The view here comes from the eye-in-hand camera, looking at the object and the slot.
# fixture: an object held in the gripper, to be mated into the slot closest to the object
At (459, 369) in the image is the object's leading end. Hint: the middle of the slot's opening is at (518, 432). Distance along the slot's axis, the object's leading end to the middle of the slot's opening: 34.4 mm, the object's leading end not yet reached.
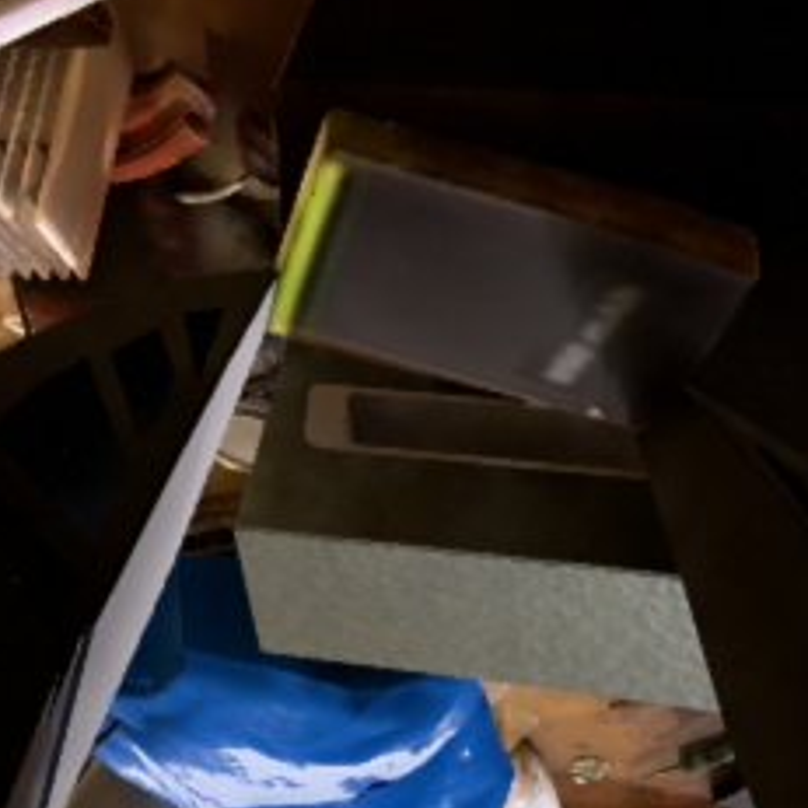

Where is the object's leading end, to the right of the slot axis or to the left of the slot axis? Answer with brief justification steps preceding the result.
Leading end at (459, 369), slot at (518, 432)
Gap along the axis ≈ 34.4 mm
Pushed straight in, it lands at (464, 515)
Its miss has a component of 55.4 px to the left
Scale that way ≈ 6.08 px/mm
Offset = 55.4 / 6.08 = 9.1 mm
So: Left

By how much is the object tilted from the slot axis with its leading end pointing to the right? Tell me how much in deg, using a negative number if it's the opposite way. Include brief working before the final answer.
Leading end at (459, 369)
30 mm back along its center line: (516, 226)
If it were straight, that would be at (453, 209)
The difference has a component of 62.4 px to the right
At about 7.96 px/mm, that's 62.4 / 7.96 = 7.8 mm
Its tail end leans asin(7.8 / 30) = 15° that way, so its leading end points to the left
So: -15

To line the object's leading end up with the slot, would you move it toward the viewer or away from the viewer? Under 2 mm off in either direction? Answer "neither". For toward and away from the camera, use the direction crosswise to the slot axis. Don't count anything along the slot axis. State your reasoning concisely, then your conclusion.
Leading end at (459, 369), slot at (518, 432)
Gap along the axis ≈ 34.4 mm
Pushed straight in, it lands at (464, 515)
Its miss has a component of 85.6 px toward the viewer
Scale that way ≈ 5.49 px/mm
Offset = 85.6 / 5.49 = 15.6 mm
So: Away

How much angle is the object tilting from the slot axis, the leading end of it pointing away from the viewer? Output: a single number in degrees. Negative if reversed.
4
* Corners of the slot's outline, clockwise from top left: (348, 391), (701, 422), (710, 478), (337, 443)
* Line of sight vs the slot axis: 37 degrees
